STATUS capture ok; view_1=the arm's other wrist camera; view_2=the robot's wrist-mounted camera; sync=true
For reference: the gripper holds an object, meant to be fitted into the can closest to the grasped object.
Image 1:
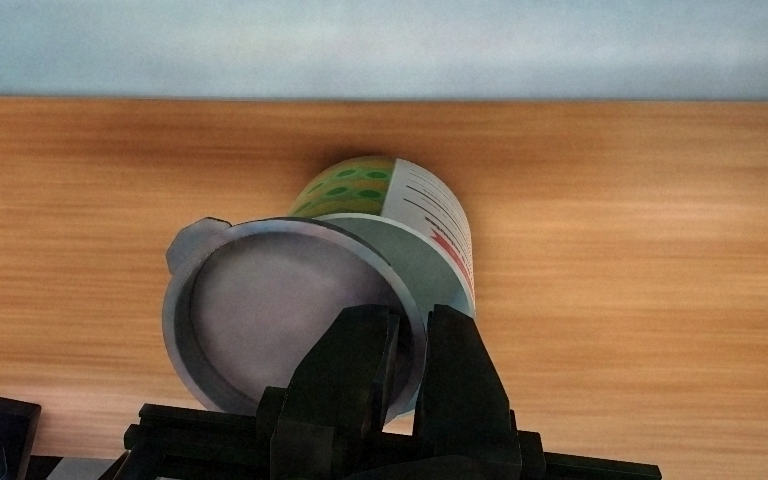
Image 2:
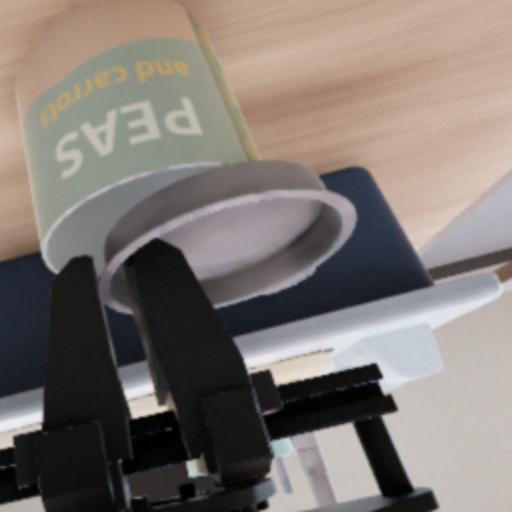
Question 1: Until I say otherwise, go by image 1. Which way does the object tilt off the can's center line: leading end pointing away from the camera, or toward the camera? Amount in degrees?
2° toward
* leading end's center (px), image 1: [301, 321]
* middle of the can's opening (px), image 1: [355, 324]
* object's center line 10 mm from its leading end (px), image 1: [293, 342]
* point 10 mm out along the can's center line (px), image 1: [350, 344]
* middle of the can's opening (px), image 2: [159, 235]
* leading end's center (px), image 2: [211, 232]
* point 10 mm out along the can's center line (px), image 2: [169, 269]
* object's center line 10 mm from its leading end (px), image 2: [223, 265]
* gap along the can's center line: 2 mm
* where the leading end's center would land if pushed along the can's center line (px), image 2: [209, 225]
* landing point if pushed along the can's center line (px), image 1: [303, 316]
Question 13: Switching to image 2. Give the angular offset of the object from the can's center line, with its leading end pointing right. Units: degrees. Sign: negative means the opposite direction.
0
